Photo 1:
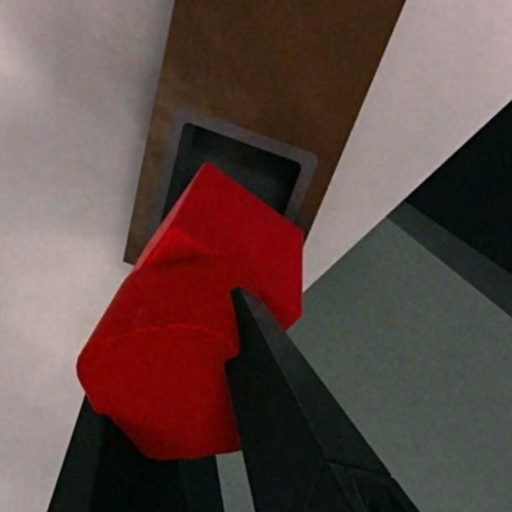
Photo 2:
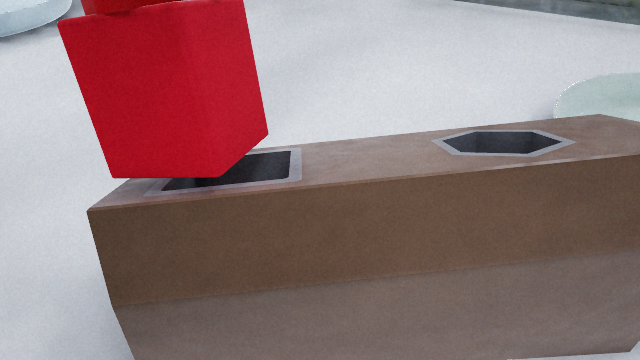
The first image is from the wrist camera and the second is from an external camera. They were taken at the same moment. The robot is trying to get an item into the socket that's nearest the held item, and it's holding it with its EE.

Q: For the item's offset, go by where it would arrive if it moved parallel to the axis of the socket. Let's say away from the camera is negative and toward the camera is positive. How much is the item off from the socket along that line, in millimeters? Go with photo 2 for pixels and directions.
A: +1 mm
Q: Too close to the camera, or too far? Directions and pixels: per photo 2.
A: Too close.
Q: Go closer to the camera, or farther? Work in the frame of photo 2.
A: Farther.
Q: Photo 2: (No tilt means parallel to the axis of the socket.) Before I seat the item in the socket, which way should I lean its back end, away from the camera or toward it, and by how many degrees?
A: Away from the camera, by 6 degrees.
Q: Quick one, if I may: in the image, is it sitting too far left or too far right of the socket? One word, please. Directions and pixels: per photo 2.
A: left
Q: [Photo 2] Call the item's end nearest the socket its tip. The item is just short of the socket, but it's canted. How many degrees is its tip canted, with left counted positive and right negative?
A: -4°
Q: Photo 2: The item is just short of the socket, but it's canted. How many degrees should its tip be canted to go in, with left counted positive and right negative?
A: +4°
